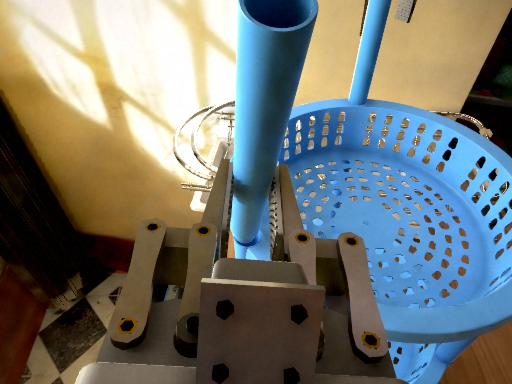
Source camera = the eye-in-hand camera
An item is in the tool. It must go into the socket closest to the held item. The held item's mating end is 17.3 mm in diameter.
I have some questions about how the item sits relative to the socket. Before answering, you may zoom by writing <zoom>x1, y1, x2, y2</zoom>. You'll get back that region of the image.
<zoom>180, 140, 290, 250</zoom>
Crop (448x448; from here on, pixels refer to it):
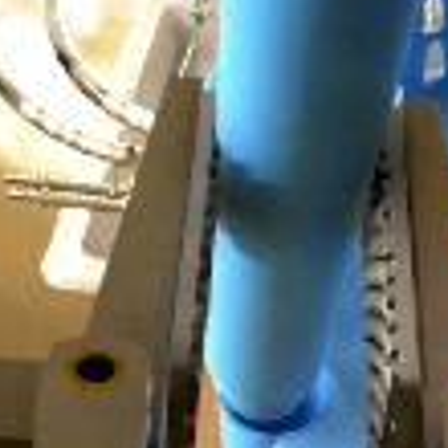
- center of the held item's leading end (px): (264, 380)
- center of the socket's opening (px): (275, 393)
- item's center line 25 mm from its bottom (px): (269, 340)
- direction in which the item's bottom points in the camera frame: [-0.07, 0.39, 0.92]
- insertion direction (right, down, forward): [0.00, 0.70, 0.72]
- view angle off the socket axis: 37°
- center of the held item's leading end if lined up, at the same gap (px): (275, 378)
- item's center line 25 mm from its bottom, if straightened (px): (261, 297)
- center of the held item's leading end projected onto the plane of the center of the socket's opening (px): (264, 395)
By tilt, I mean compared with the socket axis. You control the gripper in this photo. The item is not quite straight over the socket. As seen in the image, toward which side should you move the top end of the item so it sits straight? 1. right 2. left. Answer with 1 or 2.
2
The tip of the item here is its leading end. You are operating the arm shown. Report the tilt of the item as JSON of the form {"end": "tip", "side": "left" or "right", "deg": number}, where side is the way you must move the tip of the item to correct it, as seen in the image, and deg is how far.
{"end": "tip", "side": "right", "deg": 3}
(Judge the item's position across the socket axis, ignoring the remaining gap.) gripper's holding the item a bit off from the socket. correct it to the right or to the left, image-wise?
to the right
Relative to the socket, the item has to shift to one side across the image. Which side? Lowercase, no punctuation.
right
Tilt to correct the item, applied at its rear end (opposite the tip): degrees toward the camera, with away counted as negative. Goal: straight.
-21°
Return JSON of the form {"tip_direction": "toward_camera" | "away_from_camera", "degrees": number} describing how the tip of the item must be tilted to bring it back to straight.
{"tip_direction": "toward_camera", "degrees": 21}
